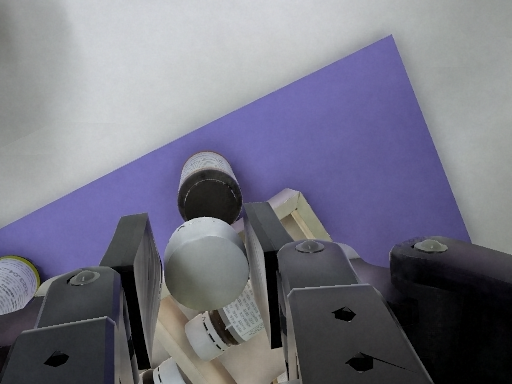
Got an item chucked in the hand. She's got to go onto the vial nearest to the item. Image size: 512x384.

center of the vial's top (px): [210, 207]
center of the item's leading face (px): [204, 251]
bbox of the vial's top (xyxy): [184, 181, 236, 232]
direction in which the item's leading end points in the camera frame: [-0.15, -0.31, 0.94]
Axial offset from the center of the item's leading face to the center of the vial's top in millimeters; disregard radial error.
Can't tell exactly when looking along the axis: probably 27 to 45 mm. A side view would help.
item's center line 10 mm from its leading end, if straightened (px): [205, 263]
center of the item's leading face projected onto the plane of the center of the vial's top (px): [203, 219]
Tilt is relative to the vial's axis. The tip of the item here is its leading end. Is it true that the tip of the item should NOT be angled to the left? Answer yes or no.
yes
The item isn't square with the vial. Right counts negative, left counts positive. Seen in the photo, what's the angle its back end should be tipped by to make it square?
2°
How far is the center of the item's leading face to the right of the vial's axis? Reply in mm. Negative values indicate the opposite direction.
-2.7
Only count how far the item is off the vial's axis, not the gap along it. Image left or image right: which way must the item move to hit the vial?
Image right
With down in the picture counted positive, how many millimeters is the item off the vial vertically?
4.3 mm
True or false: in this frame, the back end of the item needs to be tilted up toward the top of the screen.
True
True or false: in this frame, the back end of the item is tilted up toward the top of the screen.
False
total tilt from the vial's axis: 7 degrees
